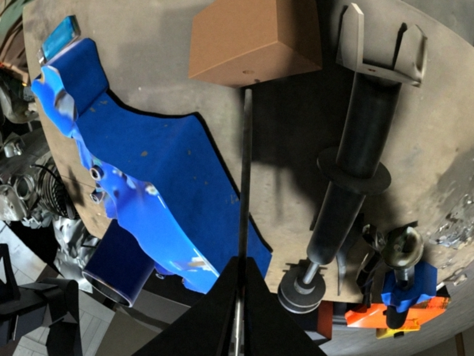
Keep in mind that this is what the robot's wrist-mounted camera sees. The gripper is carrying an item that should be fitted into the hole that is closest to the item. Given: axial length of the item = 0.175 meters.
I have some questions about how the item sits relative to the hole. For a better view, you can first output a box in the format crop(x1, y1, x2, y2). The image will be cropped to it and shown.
crop(180, 30, 290, 140)
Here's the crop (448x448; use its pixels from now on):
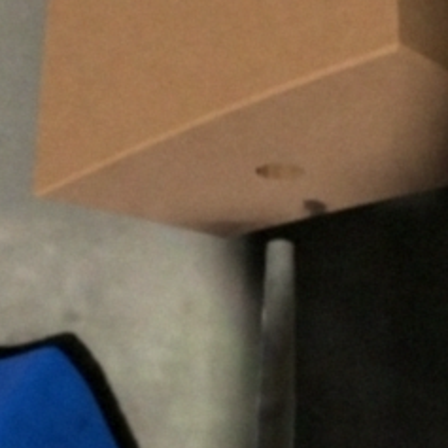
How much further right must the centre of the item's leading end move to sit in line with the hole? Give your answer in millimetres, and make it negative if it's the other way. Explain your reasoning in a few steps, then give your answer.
Leading end at (280, 244), hole at (280, 171)
Gap along the axis ≈ 10.2 mm
Pushed straight in, it lands at (281, 164)
Its miss has a component of 1.4 px right
Scale that way ≈ 8.36 px/mm
Offset = 1.4 / 8.36 = 0.2 mm
Answer: -0.2
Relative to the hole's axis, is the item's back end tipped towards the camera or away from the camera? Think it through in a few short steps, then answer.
If it were straight, the item would be seen about 75° from end-on
It's seen about 69° from end-on
Its back end leans 75 - 69 = 6° towards the camera, so its leading end points away from the camera
Answer: Towards
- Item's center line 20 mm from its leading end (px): (275, 410)
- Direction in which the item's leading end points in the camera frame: [0.04, -1.00, -0.03]
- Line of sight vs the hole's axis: 70°
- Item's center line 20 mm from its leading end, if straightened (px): (277, 412)
